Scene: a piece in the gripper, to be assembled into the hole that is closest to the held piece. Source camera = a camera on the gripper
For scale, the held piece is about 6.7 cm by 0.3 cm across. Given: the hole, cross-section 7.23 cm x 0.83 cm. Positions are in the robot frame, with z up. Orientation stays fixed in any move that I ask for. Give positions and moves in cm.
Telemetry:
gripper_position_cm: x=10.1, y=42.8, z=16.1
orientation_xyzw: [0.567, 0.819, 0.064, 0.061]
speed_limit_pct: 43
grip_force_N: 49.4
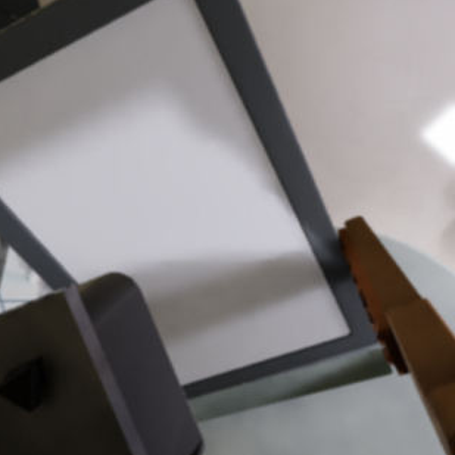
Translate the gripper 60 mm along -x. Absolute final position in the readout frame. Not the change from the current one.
x=4.1, y=42.8, z=16.1
